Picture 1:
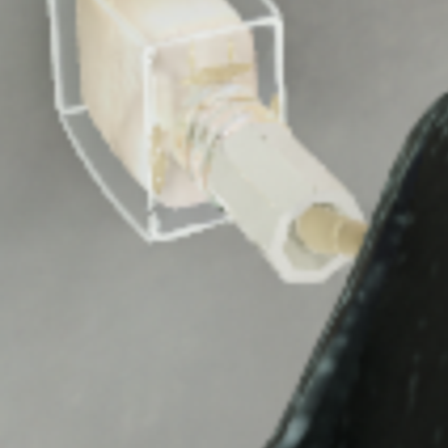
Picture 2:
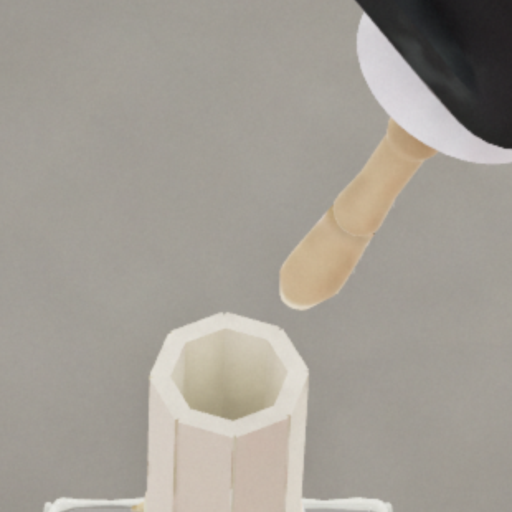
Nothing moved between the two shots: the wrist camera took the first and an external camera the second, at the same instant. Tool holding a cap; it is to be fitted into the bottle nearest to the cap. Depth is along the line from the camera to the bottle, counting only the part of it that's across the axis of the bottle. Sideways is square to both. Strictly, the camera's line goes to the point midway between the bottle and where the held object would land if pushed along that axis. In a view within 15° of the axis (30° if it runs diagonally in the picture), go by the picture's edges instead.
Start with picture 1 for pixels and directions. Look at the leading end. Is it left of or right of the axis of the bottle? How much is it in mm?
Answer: left, 0.3 mm
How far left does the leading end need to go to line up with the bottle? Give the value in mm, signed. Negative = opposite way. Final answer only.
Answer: -0.3
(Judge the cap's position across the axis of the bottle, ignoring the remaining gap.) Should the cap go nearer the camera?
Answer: No
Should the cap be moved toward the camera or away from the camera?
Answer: away from the camera
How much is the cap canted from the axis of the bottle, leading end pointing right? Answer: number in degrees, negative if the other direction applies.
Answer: -14
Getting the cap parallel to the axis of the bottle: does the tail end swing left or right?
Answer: left
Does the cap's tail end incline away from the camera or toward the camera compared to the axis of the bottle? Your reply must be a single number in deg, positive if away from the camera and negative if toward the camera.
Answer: -17
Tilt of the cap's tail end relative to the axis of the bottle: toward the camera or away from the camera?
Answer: toward
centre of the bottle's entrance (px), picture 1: (317, 236)
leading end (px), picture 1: (303, 225)
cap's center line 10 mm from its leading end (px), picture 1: (350, 237)
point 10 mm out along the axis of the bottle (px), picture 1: (363, 285)
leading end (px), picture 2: (295, 299)
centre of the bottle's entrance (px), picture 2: (228, 374)
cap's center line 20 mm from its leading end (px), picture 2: (414, 134)
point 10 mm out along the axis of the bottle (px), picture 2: (232, 284)
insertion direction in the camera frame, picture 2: [0.00, 0.63, 0.77]
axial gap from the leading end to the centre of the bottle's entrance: 4.1 mm
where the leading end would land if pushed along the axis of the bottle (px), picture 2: (293, 334)
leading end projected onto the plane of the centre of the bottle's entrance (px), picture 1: (286, 206)
